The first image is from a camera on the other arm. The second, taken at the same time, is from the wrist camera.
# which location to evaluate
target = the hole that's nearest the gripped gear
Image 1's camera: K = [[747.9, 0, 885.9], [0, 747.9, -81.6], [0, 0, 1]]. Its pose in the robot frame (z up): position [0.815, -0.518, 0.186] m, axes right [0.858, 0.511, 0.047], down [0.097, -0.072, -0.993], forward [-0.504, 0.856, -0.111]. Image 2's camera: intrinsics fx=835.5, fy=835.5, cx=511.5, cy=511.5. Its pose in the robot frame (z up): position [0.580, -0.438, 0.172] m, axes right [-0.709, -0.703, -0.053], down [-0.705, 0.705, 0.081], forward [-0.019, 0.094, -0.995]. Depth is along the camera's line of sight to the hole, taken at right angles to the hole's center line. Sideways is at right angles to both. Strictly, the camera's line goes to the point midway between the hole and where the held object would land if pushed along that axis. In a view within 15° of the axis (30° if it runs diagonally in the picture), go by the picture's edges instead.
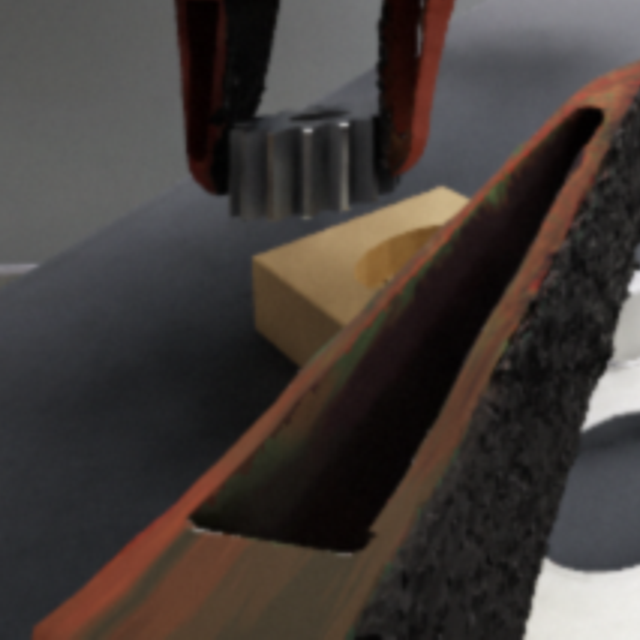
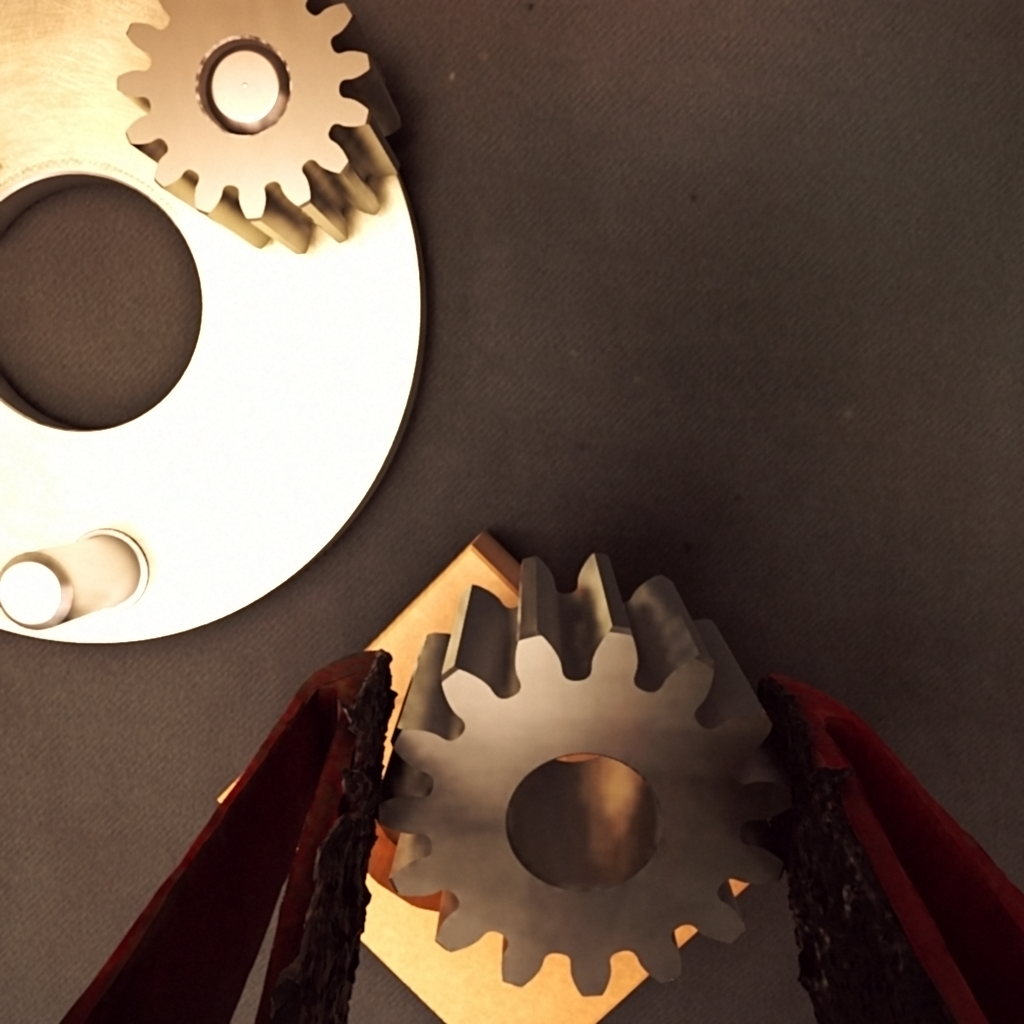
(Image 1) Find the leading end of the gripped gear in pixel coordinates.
(319,197)
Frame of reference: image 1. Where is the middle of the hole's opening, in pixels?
(426,254)
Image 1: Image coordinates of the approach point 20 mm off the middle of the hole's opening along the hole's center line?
(425,201)
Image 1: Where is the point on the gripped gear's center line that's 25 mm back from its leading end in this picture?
(320,116)
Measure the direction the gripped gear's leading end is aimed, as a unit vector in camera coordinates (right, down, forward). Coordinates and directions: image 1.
[0.02, 1.00, -0.03]
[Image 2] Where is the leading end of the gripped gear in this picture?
(572,707)
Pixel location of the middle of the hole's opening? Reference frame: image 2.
(456,800)
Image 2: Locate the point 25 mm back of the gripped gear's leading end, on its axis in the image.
(583,822)
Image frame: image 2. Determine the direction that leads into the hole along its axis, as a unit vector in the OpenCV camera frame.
[0.05, -0.08, 1.00]
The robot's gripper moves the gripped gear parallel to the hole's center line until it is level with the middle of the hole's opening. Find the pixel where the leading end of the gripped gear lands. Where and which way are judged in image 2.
(568,639)
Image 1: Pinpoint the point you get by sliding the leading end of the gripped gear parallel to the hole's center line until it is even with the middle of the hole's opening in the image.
(323,311)
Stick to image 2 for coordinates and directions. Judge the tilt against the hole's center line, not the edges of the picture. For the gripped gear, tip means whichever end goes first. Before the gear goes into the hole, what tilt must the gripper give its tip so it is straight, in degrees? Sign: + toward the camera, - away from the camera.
-9°
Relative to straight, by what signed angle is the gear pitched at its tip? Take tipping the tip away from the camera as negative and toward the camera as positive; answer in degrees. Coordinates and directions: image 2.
+9°
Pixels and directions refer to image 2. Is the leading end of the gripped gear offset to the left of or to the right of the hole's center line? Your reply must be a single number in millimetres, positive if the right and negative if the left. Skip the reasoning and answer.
+15.0
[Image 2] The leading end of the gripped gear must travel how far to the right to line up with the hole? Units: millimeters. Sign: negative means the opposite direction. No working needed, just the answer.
-15.0
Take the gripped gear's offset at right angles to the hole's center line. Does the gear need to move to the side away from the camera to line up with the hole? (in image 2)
Yes
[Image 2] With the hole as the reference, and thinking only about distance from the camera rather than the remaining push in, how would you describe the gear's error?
Closer to the camera than the target
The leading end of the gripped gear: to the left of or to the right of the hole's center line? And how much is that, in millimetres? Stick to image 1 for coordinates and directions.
left, 29.0 mm
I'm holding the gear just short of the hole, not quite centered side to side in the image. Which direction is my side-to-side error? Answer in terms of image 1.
Leftward.
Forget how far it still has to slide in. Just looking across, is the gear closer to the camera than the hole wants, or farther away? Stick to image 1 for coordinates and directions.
closer
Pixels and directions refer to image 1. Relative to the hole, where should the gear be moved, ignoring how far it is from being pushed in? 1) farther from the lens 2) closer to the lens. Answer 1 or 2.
1
